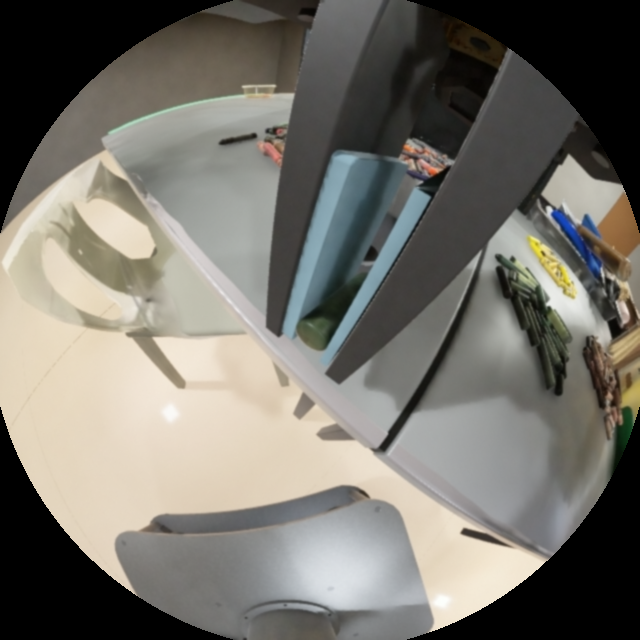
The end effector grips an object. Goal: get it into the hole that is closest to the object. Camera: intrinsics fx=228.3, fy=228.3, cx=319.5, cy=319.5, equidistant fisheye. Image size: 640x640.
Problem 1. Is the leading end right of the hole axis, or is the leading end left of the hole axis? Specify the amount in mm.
Right, 4.0 mm
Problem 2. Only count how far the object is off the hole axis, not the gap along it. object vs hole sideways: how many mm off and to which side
4.0 mm, right
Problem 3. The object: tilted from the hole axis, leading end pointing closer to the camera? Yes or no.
No
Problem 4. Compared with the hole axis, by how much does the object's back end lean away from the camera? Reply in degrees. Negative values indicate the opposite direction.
-20.1
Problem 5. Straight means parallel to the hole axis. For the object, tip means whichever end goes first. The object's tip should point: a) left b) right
a
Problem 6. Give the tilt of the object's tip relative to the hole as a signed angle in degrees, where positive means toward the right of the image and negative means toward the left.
+12.5°
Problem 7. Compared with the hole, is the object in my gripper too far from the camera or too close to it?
It's too far from the camera.
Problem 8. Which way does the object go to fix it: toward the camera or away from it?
Toward the camera, 2.9 mm.
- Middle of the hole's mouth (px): (364, 254)
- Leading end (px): (367, 282)
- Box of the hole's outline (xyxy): [351, 242, 378, 265]
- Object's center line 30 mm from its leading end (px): (318, 329)
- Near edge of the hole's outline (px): (368, 243)
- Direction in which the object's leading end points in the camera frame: [0.50, -0.45, 0.74]
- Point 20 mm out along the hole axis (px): (346, 297)
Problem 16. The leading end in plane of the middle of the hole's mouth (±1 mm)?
No
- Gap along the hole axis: 8.9 mm
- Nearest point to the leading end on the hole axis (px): (357, 271)
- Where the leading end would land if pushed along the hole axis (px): (373, 265)
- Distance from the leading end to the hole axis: 4.9 mm
